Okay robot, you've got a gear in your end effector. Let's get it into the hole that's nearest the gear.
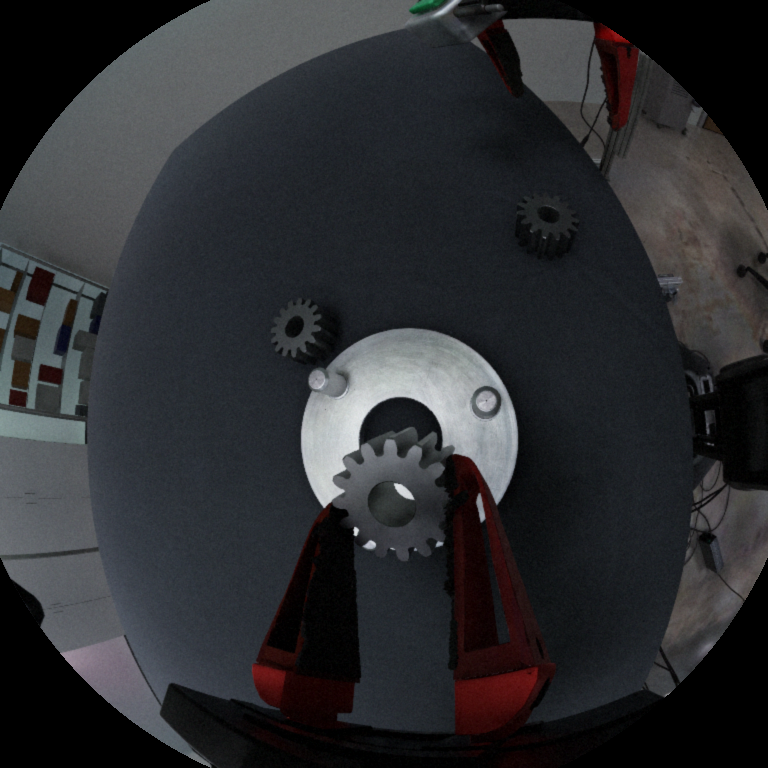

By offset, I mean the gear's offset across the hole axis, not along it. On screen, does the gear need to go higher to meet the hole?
Yes

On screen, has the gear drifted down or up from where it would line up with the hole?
Down

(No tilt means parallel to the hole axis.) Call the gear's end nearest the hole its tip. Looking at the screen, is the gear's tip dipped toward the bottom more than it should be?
No

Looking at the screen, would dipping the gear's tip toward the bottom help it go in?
Yes

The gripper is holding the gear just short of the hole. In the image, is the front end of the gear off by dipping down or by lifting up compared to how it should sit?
up

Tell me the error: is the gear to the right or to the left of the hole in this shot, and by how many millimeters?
To the right, 20.9 millimeters
